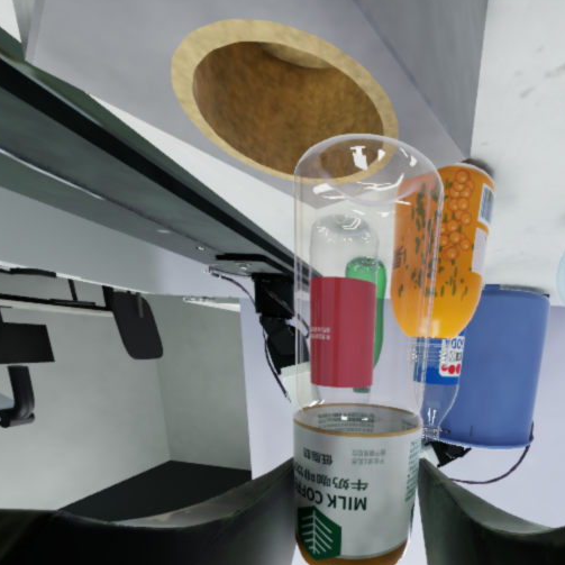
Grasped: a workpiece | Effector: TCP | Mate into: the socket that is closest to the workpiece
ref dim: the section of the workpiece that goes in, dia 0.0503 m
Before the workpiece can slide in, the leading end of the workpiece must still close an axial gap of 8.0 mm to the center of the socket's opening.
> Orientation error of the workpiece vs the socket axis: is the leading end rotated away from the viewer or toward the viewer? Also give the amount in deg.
away, 1°
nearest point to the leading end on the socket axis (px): (296, 160)
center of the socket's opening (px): (296, 130)

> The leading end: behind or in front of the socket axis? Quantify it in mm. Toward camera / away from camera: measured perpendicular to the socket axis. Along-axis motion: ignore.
behind, 2 mm

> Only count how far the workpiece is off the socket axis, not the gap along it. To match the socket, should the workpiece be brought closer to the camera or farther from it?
Closer
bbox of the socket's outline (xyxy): [192, 41, 383, 178]
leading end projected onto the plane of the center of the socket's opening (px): (371, 146)

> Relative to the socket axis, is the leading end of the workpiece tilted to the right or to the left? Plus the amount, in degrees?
right, 1°
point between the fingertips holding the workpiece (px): (359, 448)
